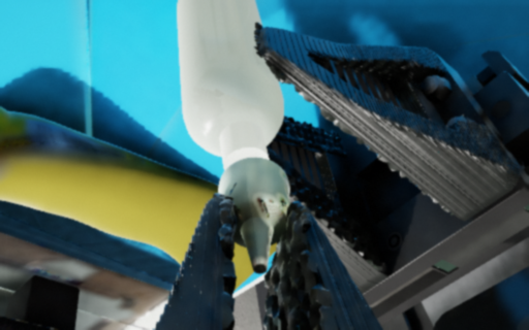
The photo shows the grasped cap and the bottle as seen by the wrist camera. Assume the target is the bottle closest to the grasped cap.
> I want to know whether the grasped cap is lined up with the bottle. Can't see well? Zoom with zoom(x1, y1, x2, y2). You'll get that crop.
zoom(120, 20, 430, 330)
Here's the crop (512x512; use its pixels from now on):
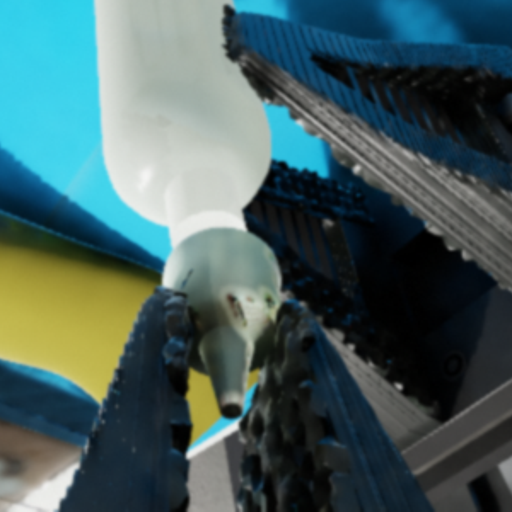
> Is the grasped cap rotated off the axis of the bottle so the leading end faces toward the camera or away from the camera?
Away
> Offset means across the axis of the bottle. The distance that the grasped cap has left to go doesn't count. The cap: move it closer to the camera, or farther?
Farther
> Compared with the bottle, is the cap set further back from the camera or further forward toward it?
Further forward
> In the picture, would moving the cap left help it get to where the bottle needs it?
Yes
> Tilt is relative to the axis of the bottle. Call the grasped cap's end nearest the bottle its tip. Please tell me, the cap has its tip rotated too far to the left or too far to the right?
Too far to the right.
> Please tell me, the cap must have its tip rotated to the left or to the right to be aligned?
To the left.
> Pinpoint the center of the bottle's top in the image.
(209, 238)
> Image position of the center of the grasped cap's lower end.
(221, 276)
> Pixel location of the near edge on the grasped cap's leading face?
(213, 226)
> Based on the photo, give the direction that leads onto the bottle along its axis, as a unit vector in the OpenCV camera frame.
[-0.16, -0.72, 0.68]
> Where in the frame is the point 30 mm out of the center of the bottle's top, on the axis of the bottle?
(243, 422)
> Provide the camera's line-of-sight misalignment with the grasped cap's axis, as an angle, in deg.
35 deg
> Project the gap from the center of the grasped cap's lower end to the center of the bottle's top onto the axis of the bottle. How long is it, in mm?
12.0 mm
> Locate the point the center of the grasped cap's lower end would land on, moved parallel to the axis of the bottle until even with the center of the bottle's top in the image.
(209, 211)
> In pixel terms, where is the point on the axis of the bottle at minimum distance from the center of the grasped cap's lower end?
(221, 303)
